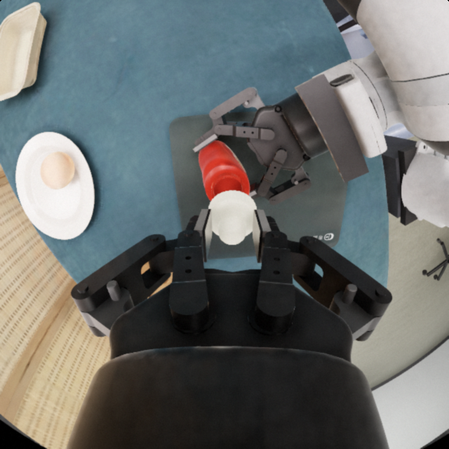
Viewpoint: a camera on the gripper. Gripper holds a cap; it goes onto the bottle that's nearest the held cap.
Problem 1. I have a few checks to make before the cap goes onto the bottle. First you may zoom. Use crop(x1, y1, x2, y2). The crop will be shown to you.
crop(180, 170, 280, 270)
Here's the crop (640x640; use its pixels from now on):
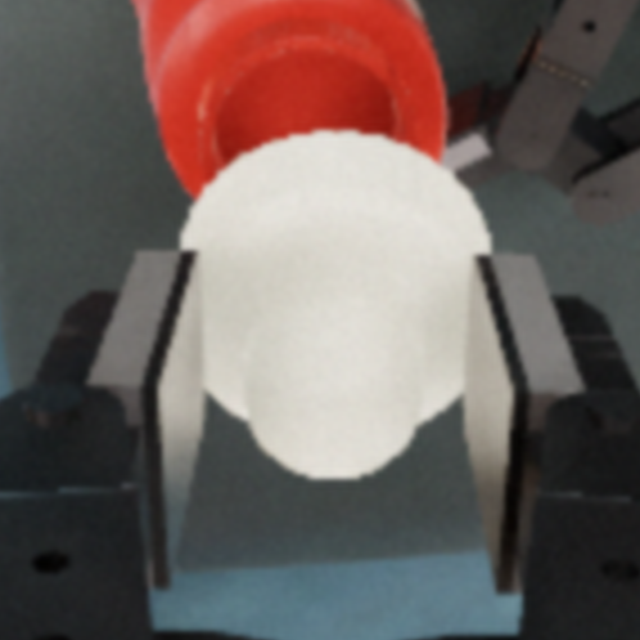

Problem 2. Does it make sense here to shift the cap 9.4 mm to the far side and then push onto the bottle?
Not yet. That move goes the wrong way. Tilt the cap's tail end 7° right and 12° to the near side, pivoting on its leading end. Shift the cap 9.4 mm to the near side. Then slide it straight on.

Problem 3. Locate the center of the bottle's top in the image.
(309, 142)

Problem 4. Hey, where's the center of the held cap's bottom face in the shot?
(335, 263)

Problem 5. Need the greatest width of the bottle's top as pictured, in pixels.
222

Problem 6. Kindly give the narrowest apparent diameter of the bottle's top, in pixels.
207

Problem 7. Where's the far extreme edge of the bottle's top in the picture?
(330, 242)

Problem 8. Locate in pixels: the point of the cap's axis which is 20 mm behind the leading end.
(333, 365)

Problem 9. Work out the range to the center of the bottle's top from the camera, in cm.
19.1 cm

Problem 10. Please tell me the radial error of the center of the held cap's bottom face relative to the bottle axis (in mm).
9.4

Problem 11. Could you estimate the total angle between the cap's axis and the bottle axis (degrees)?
14
